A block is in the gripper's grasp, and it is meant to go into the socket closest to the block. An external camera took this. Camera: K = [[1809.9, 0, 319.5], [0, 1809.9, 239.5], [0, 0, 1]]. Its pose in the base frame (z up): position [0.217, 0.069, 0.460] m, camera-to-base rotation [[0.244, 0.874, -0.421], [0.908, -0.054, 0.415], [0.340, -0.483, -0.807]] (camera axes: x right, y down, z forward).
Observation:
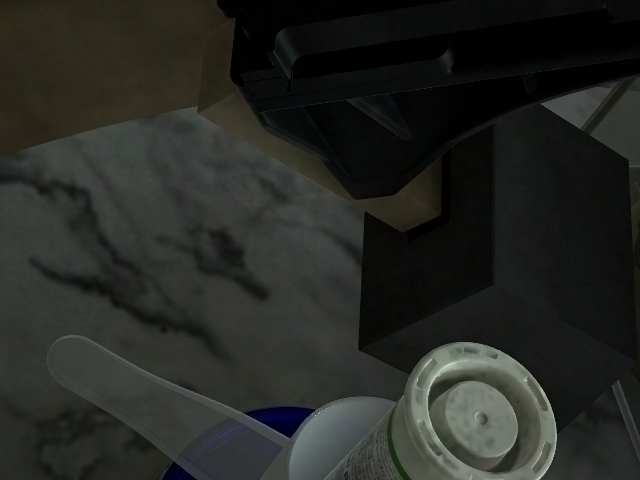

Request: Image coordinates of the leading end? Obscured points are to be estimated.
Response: [423, 186]

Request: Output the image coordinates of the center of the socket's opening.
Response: [429, 191]

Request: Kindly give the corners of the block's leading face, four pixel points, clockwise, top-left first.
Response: [405, 158], [443, 139], [441, 215], [402, 233]

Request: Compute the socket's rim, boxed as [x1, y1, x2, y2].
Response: [407, 139, 451, 243]

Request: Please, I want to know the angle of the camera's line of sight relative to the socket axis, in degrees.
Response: 54.7 degrees

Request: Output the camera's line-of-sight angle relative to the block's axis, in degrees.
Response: 52.6 degrees

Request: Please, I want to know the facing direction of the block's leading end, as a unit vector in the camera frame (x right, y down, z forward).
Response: [0.71, 0.40, 0.58]

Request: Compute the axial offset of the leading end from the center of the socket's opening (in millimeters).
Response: 1.5 mm

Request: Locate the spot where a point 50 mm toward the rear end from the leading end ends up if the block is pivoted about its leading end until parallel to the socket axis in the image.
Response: [285, 108]

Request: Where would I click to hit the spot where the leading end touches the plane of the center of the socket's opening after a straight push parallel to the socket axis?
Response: [426, 188]

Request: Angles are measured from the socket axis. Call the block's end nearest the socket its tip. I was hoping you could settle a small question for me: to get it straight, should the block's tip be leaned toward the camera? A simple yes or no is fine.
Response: Yes

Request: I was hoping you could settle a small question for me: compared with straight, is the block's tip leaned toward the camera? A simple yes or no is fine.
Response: No

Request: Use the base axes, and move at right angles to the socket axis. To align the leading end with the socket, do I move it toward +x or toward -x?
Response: +x

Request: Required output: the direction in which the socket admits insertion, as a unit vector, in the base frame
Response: [0.29, 0.88, -0.37]

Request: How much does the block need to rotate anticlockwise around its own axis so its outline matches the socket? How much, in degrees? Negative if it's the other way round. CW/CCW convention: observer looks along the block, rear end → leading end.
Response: 0.8

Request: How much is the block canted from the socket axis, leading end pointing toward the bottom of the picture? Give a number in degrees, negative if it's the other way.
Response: 1.4

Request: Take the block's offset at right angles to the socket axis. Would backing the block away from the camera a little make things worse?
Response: Yes

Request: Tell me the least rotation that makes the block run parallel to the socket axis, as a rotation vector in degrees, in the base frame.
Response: [2, -1, -1]

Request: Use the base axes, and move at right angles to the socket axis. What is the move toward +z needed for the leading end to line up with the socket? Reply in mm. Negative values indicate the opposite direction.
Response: 0.9
